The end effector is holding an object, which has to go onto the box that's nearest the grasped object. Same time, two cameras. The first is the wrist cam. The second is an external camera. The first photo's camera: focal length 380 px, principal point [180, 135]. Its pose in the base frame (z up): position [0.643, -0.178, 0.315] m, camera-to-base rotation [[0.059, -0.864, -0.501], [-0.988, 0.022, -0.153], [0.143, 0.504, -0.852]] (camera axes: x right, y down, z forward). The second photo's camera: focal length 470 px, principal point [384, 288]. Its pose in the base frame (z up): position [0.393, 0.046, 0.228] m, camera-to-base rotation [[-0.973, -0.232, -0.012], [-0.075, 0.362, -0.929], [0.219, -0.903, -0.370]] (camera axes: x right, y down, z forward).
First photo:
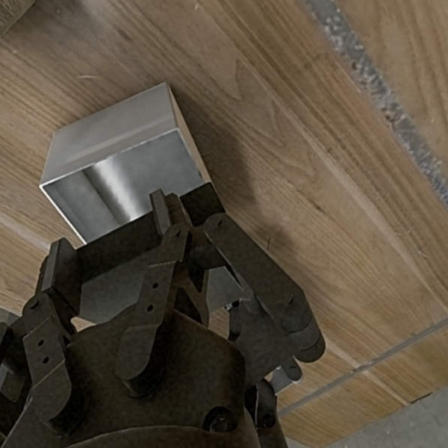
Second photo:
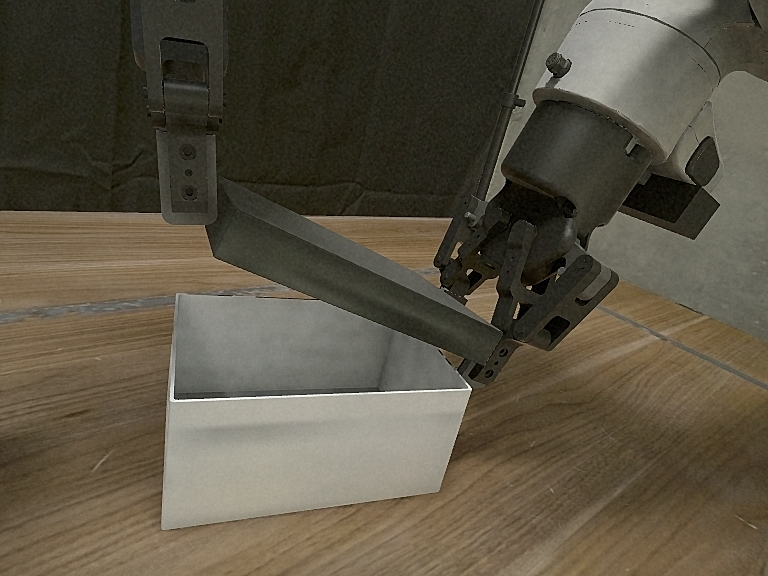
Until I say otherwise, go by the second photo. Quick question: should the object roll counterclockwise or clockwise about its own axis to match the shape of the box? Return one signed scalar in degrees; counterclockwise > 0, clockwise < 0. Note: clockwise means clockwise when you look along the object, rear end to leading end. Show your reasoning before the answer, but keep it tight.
Across its leading end, its midline runs from [203, 226] to [437, 326]
Matched to the box, that would run from [203, 225] to [438, 326]
So it's rolled about 1° counterclockwise
Answer: -1
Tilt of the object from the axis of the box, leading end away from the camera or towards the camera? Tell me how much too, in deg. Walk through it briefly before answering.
If it were straight, the object would be seen about 68° from end-on
It's seen about 80° from end-on
Its rear end leans 80 - 68 = 12° away from the camera, so its leading end points towards the camera
Answer: towards, 12°
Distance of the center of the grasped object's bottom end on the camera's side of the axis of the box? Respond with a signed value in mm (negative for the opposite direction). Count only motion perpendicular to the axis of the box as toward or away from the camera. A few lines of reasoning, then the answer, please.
The second photo: leading end at [337, 283], box at [317, 338]
The first photo: leading end at [168, 265], box at [153, 228]
Let g be the gap along the axis, d the offset away from the second photo's camera, and s the offset to the right in the second photo
s ≈ 5.5 mm
In the second photo it looks 34.0 mm out along the axis: 0.87 g + 0.49 d - 0.01 s = 34.0
In the first photo it looks 8.3 mm across the axis (right is positive): 1.0 d = 8.3
Solving: g = 34.5 mm, d = 8.3 mm
Answer: -8.3
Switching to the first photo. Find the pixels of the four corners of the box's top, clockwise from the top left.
[37, 185], [179, 125], [243, 262], [133, 305]
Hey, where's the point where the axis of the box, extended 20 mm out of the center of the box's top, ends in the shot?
[155, 247]
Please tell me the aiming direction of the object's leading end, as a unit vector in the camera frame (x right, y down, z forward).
[-0.35, -0.69, 0.63]
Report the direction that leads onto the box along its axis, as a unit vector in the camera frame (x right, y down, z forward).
[-0.14, -0.50, 0.85]
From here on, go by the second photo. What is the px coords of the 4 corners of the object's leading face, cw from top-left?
[198, 205], [402, 296], [485, 366], [212, 257]
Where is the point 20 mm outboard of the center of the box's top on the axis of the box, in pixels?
[323, 309]
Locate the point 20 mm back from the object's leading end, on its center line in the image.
[353, 253]
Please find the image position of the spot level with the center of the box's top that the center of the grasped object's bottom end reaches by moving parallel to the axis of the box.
[327, 334]
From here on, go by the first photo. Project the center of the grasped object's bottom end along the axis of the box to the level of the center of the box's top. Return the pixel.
[163, 232]
